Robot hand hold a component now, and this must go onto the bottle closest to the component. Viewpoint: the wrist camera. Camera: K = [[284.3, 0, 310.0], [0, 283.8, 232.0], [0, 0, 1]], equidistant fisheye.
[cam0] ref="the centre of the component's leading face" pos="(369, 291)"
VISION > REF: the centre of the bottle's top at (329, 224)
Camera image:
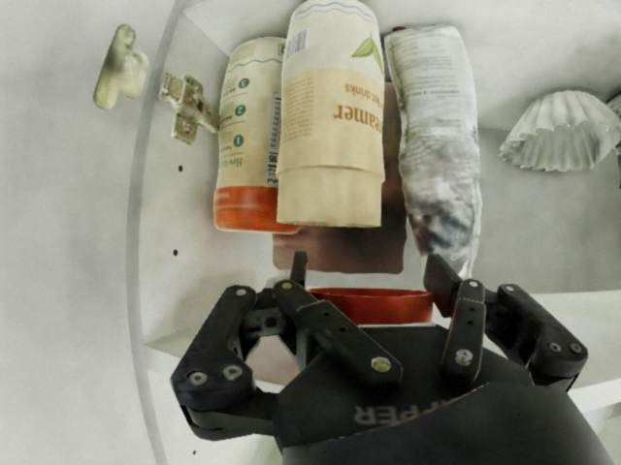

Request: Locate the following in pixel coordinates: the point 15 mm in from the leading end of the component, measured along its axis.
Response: (368, 316)

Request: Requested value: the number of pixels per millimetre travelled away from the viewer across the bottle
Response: 0.1

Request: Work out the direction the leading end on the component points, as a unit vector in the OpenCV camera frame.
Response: [0.04, -0.99, 0.14]

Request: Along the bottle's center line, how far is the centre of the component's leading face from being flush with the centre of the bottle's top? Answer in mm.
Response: 38.6 mm

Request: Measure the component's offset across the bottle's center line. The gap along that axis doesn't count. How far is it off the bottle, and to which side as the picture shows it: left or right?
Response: 26.6 mm to the right

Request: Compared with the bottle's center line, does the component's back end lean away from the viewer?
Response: no

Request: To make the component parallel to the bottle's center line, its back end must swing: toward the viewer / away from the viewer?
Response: away

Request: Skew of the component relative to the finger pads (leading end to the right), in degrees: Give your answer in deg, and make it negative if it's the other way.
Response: 1.0

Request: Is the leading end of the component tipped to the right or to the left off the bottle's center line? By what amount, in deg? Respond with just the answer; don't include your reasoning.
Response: left, 0.8°
